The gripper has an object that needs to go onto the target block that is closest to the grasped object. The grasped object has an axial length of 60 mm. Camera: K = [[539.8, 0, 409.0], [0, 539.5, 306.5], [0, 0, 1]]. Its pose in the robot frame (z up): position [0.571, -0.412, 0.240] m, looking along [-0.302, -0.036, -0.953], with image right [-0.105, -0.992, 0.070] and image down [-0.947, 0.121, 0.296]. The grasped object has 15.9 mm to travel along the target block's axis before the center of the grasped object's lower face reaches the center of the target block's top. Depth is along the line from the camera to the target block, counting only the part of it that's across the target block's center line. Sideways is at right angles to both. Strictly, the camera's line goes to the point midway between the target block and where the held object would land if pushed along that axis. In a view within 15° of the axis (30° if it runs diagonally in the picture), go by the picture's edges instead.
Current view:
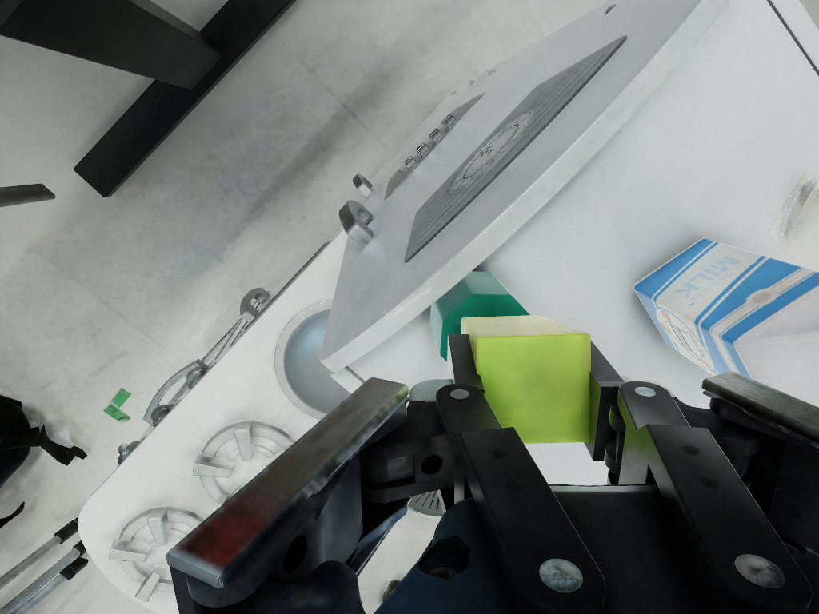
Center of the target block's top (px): (488, 339)
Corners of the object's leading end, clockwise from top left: (460, 317), (541, 314), (542, 391), (463, 394)
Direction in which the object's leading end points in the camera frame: [0.03, -0.07, 1.00]
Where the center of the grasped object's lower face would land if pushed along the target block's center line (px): (492, 339)

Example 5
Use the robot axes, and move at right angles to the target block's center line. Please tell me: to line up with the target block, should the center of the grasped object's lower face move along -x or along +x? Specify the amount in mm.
+x, 0.2 mm

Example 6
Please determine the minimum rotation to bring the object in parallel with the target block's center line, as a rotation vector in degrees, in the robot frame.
[4, -14, 0]

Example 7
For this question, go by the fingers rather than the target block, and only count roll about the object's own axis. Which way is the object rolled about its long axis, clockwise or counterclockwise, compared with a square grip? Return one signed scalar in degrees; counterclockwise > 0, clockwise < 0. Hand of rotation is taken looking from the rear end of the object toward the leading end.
1

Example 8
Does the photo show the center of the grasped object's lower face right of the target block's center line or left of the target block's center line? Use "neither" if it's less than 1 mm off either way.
Right

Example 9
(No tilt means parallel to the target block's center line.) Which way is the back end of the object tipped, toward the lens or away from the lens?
Toward the lens

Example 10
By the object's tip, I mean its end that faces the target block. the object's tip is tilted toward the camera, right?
no

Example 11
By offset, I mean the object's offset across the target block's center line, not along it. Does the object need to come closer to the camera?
Yes.

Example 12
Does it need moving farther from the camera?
No.

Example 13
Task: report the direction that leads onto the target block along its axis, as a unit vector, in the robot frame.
[0.00, 0.00, -1.00]
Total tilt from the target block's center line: 15 deg
